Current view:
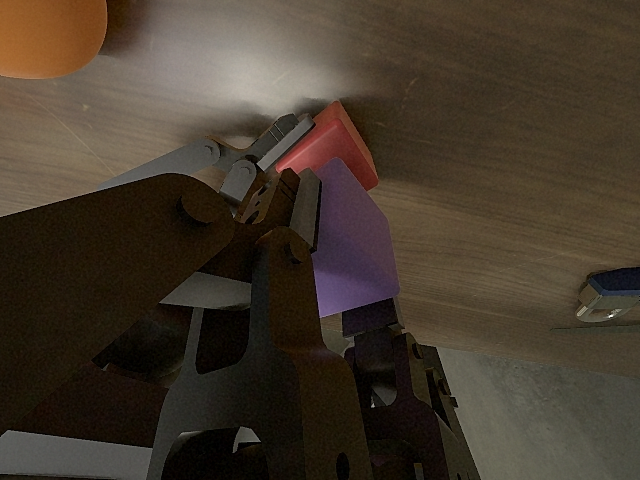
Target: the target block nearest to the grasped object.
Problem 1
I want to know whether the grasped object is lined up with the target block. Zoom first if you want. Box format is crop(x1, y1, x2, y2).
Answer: crop(180, 60, 480, 360)
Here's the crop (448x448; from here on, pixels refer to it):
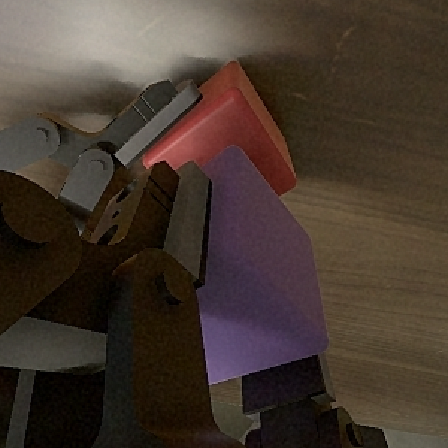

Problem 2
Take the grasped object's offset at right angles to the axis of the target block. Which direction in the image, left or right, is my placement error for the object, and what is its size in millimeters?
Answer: Right, 1.1 mm

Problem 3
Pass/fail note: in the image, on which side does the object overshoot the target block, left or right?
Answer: Right

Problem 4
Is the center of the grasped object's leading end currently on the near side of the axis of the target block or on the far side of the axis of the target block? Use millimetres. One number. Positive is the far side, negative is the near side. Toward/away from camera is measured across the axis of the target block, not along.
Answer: 6.4

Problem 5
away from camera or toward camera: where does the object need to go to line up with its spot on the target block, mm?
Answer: toward camera, 6.4 mm

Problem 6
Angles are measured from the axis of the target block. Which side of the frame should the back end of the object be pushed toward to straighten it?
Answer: Right

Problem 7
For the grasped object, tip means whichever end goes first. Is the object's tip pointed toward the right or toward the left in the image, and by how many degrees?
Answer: Toward the right, 3°

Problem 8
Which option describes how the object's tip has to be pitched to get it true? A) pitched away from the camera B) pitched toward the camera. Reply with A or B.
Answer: A

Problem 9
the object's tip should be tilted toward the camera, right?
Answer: no

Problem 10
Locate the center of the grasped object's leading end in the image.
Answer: (222, 226)

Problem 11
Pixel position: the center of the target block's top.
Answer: (221, 175)

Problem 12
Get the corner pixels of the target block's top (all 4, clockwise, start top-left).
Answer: (140, 163), (235, 87), (299, 186), (210, 238)

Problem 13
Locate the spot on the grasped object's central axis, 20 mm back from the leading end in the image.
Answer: (217, 271)

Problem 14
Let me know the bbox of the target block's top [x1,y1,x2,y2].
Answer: [140, 87, 299, 238]

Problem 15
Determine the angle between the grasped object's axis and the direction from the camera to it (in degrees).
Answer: 39

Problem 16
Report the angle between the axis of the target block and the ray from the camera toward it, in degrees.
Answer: 27

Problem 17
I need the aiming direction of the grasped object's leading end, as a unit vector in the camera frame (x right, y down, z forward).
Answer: [0.09, -0.71, 0.69]

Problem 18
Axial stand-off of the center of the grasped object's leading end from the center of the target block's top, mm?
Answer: 22.3 mm

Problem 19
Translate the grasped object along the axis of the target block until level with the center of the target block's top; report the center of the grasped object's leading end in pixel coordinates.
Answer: (223, 191)

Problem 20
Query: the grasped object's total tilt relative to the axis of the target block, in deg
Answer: 4
